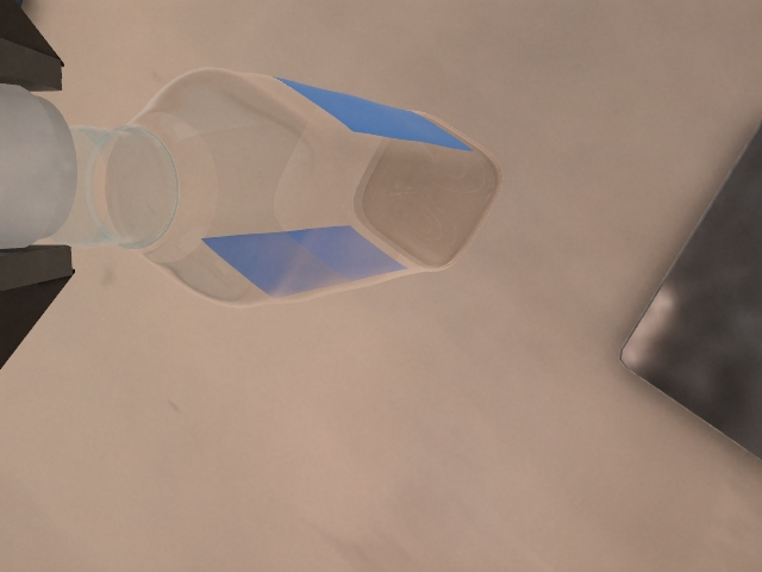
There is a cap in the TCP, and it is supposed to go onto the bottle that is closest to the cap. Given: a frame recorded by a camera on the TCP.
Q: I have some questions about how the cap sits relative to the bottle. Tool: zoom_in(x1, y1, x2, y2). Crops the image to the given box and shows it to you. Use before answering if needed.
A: zoom_in(0, 70, 250, 320)
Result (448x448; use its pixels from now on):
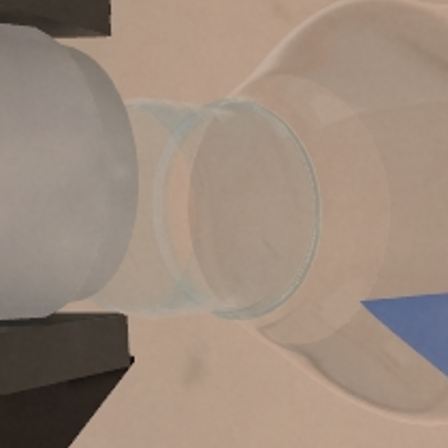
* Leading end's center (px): [65, 175]
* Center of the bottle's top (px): [134, 209]
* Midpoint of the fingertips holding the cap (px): [5, 177]
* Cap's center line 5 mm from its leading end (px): [23, 173]
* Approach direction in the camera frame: [0.45, -0.12, 0.89]
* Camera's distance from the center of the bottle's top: 17.4 cm
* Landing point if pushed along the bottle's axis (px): [133, 177]
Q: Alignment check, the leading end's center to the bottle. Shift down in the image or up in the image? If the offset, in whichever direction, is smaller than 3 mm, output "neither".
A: Down
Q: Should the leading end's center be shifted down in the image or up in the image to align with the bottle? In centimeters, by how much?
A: Down, 0.4 cm
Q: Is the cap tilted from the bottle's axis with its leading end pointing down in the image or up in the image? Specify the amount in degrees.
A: Down, 0.4 degrees
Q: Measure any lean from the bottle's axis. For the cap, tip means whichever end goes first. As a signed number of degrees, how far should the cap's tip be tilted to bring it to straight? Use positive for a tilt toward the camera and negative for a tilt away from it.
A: -7.8°
